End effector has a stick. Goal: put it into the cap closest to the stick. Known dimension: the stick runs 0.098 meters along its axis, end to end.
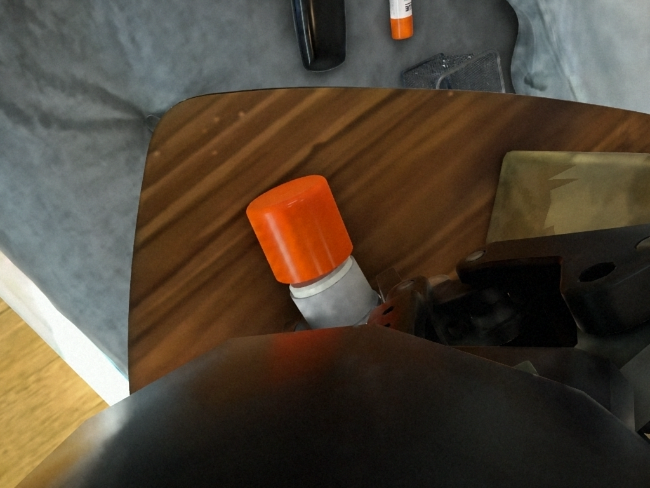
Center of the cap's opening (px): (314, 261)
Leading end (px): (317, 268)
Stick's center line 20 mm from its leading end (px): (346, 315)
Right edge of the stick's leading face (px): (346, 250)
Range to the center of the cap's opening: 16.7 cm
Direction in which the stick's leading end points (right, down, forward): [-0.49, -0.82, -0.30]
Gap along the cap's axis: 2.6 mm
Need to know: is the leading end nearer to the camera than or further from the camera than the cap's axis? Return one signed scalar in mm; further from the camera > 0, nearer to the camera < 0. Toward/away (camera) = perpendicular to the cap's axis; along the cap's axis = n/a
-0.1
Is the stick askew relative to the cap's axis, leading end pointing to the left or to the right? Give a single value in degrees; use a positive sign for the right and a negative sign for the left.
-8
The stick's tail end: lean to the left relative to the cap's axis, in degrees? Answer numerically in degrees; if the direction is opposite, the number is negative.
-8
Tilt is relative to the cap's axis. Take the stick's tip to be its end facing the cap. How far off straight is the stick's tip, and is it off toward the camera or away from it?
2°, away from the camera
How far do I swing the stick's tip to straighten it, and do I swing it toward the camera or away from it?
2°, toward the camera
